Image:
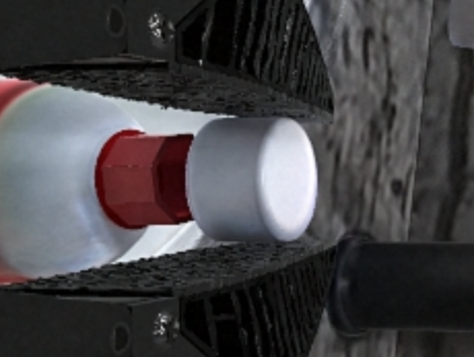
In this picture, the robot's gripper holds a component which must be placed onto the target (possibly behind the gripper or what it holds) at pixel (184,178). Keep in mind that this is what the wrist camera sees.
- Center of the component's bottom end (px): [216, 180]
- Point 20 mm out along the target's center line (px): [276, 176]
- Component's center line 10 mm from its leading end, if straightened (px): [263, 179]
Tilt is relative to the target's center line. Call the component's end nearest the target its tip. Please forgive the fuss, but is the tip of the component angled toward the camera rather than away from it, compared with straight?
Yes
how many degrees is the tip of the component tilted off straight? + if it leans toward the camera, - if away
+9°
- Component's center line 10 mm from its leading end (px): [268, 180]
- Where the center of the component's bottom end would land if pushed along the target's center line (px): [171, 181]
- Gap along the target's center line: 0.0100 m
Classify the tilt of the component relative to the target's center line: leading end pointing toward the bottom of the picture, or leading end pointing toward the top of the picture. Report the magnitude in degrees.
Up, 1°
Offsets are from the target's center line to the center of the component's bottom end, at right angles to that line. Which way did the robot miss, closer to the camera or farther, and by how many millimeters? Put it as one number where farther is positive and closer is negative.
-3.7 mm
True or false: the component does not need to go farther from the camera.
False
